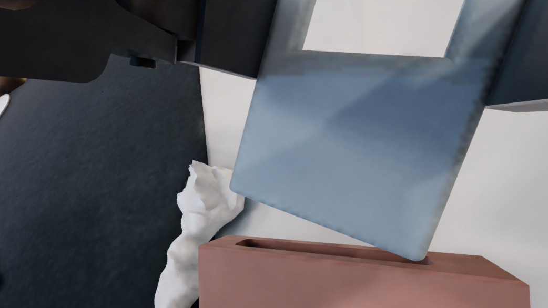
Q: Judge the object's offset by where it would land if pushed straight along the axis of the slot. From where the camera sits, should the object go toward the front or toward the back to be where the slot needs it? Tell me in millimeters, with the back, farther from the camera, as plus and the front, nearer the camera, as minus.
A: +9 mm

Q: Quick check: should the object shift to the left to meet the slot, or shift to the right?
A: It should shift to the right.

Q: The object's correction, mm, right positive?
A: 2 mm

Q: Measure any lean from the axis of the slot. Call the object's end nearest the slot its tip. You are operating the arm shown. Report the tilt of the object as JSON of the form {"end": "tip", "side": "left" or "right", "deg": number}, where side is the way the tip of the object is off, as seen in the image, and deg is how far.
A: {"end": "tip", "side": "left", "deg": 18.0}

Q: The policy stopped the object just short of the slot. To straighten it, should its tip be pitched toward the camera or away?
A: Its tip should be pitched toward the camera.

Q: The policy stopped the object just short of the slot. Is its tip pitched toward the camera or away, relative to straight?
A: Its tip is pitched away from the camera.

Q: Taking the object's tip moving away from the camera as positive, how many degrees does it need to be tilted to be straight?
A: -5.5°
